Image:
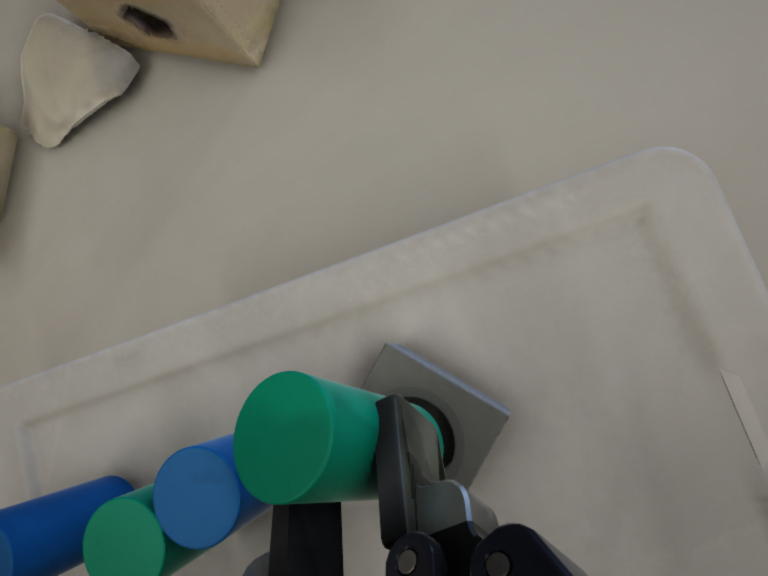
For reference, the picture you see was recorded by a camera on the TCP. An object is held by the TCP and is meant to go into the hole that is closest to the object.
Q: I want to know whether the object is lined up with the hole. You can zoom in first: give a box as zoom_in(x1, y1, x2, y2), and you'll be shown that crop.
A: zoom_in(200, 286, 490, 576)
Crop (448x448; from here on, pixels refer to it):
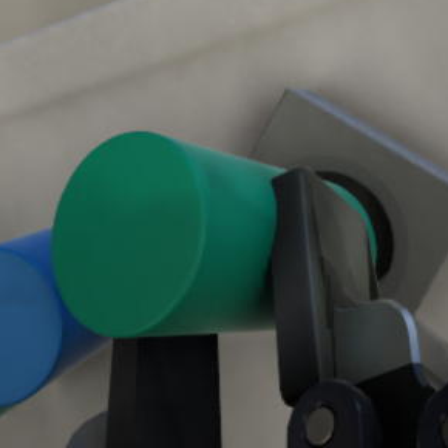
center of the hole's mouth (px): [323, 241]
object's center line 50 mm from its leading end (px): [161, 234]
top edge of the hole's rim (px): [323, 170]
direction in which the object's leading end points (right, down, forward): [0.50, 0.31, 0.81]
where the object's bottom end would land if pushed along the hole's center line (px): [322, 243]
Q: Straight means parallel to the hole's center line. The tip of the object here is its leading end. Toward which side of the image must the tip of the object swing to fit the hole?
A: Left
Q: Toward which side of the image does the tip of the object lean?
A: Right
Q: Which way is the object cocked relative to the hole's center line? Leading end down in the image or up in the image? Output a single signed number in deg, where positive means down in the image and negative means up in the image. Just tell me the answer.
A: 11.2
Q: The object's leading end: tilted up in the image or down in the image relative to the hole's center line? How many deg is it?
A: down, 11.2°
